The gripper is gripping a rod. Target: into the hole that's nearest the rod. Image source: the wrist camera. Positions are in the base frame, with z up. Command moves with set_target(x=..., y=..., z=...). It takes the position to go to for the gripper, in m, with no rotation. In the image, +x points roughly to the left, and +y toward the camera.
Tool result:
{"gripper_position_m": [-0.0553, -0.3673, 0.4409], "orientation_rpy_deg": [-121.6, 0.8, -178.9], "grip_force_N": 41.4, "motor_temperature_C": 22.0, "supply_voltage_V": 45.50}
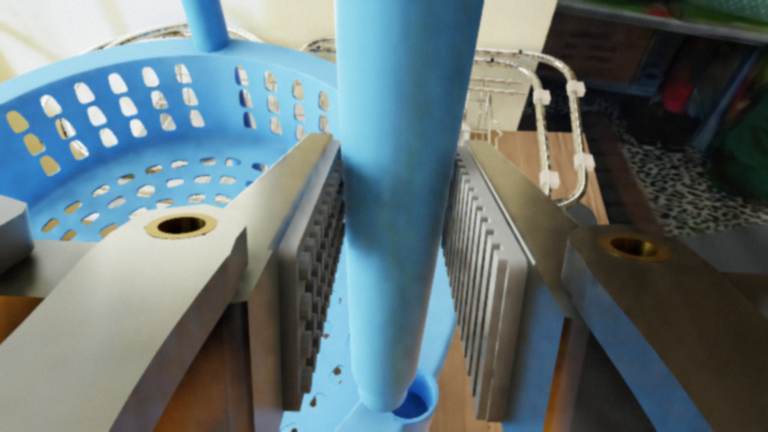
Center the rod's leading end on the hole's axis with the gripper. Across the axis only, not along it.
set_target(x=-0.0646, y=-0.3702, z=0.4409)

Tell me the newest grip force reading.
41.4 N
